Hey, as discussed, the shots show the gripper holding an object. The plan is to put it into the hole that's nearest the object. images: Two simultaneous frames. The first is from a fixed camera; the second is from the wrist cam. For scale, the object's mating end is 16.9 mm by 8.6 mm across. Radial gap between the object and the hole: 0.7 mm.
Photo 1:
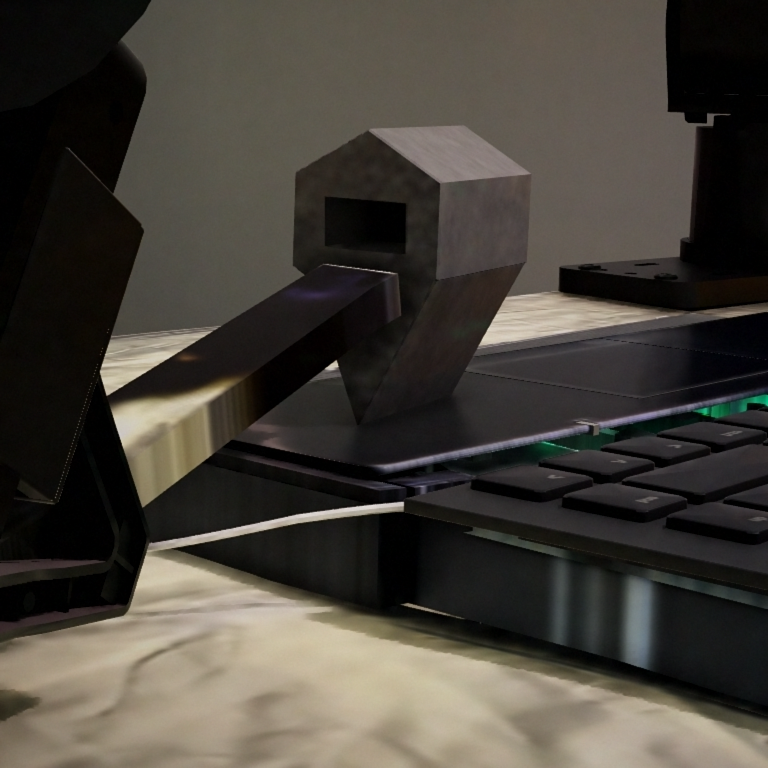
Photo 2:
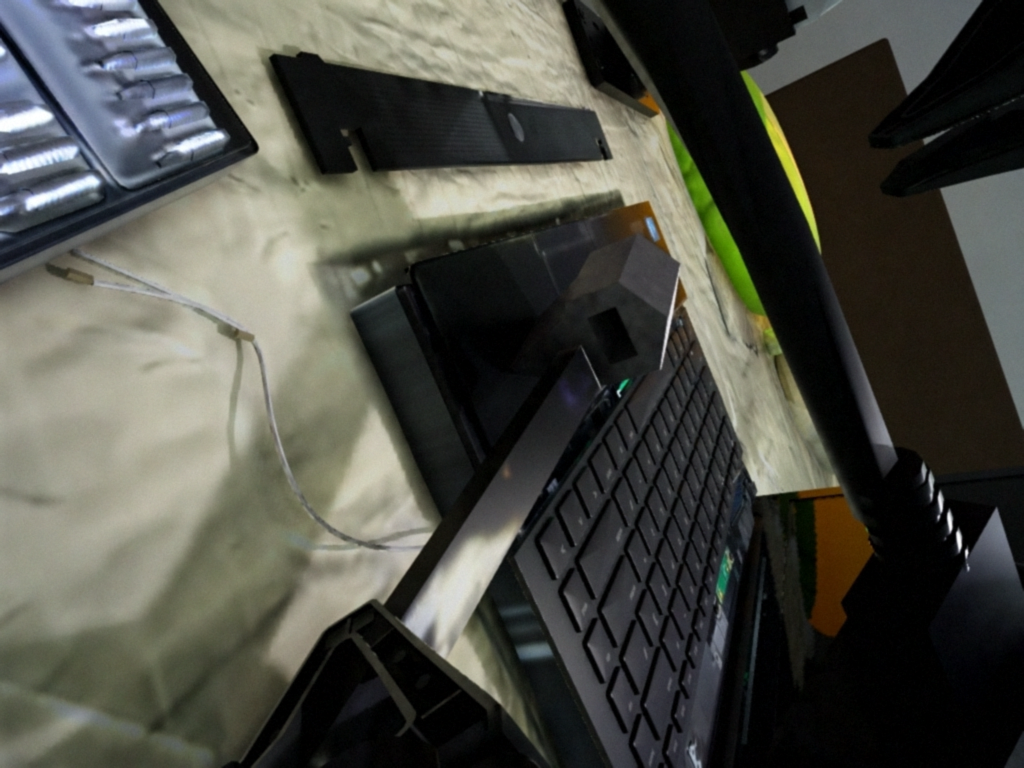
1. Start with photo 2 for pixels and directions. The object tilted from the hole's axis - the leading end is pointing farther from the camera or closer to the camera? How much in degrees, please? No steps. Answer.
closer, 9.0°
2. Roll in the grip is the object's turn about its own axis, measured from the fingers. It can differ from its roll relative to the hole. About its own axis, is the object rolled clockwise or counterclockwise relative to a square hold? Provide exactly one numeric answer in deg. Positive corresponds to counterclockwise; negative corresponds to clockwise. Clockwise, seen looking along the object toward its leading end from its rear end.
-1.9
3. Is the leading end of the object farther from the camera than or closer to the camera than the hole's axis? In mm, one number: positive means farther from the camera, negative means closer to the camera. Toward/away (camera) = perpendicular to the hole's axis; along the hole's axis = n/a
+11
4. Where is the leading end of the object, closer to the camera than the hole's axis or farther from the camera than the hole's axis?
farther
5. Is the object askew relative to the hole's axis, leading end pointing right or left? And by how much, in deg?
right, 6.8°
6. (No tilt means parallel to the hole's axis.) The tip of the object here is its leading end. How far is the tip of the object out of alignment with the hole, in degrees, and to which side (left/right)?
6.8 degrees, right
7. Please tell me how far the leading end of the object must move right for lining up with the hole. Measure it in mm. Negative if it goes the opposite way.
+6
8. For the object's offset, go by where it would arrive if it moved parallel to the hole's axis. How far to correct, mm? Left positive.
-6 mm
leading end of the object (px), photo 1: [363, 288]
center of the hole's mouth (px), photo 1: [364, 225]
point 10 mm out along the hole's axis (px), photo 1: [340, 228]
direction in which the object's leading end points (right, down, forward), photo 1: [0.42, -0.33, 0.85]
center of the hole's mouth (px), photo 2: [612, 336]
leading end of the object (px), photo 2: [581, 369]
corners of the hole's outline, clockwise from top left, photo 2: [585, 317], [615, 306], [638, 355], [609, 365]
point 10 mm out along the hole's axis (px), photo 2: [607, 351]
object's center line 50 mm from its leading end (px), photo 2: [515, 474]
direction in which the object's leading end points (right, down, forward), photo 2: [0.42, -0.58, 0.70]
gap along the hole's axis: 7 mm
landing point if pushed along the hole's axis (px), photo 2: [585, 358]
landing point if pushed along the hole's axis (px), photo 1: [380, 285]
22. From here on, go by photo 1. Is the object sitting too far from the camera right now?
No
